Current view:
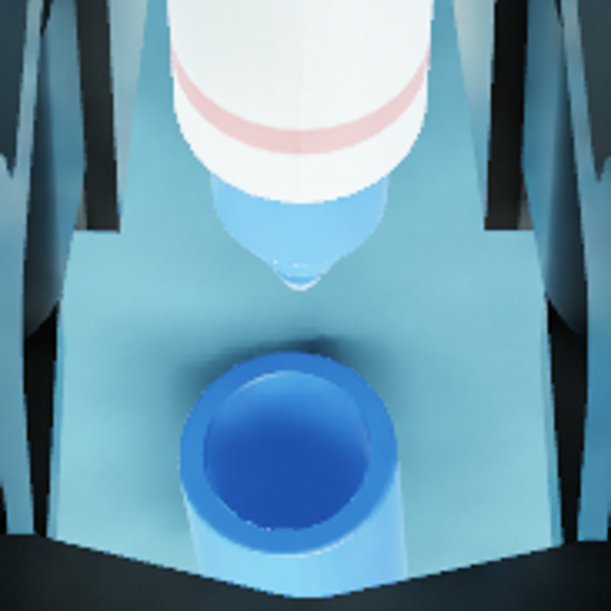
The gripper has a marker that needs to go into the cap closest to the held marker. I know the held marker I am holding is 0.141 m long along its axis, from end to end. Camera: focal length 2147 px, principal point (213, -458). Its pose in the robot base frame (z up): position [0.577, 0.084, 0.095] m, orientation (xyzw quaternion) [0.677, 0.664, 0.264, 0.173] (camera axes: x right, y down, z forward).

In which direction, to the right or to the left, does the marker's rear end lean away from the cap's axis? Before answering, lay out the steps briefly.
Leading end at (299, 281)
30 mm back along its center line: (299, 55)
If it were straight, that would be at (268, 31)
The difference has a component of 27.6 px to the right
At about 14.17 px/mm, that's 27.6 / 14.17 = 1.9 mm
Its rear end leans asin(1.9 / 30) = 4° that way, so its leading end points to the left
Answer: right
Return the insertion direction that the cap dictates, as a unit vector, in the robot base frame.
[0.99, 0.12, 0.00]
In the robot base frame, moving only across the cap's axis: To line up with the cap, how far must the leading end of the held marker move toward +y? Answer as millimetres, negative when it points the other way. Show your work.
Move to the right ≈ -2.9 mm, along [-0.12, 0.99, 0.04]
Move away from the viewer ≈ 0.2 mm, along [0.00, 0.04, -1.00]
y: -2.9 × 0.99 + 0.2 × 0.04 = -2.9 mm
Answer: -2.9
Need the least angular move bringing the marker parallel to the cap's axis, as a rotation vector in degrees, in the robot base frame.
[1, -5, 4]
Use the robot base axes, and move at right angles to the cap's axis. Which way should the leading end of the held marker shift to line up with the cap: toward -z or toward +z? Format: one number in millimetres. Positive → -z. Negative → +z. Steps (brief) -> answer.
Move to the right ≈ -2.9 mm, along [-0.12, 0.99, 0.04]
Move away from the viewer ≈ 0.2 mm, along [0.00, 0.04, -1.00]
z: -2.9 × 0.04 + 0.2 × -1.0 = -0.3 mm
Answer: 0.3
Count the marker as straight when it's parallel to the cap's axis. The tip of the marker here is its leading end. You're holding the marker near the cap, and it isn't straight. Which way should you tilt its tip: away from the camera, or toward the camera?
toward
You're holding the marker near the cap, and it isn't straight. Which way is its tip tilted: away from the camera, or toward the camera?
away
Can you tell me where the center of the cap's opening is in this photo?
(287, 449)
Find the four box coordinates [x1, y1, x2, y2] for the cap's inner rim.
[206, 375, 368, 527]
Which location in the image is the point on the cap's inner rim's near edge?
(297, 526)
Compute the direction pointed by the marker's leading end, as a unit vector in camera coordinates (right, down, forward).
[0.03, 0.75, 0.66]
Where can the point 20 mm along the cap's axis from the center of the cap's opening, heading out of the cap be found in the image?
(267, 313)
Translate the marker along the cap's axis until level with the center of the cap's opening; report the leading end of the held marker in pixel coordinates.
(320, 446)
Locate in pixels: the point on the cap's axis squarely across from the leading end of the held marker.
(263, 284)
